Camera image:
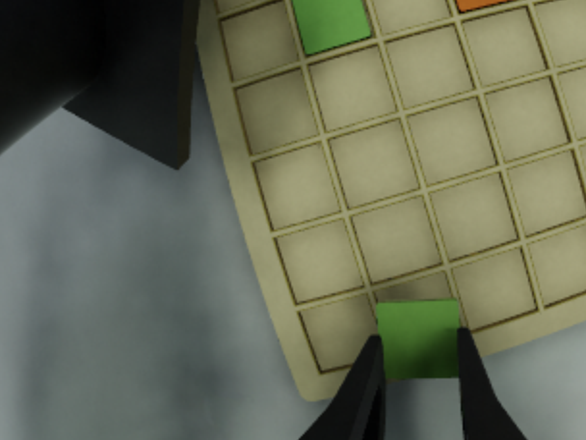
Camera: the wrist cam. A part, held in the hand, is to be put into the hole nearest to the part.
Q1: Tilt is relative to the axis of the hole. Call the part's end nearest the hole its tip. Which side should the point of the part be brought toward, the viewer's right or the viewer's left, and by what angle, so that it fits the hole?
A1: The viewer's left, 10°

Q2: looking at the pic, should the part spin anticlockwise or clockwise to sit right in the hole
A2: anticlockwise

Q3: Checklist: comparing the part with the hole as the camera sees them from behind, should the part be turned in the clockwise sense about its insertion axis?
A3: No

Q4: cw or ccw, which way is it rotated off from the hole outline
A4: cw
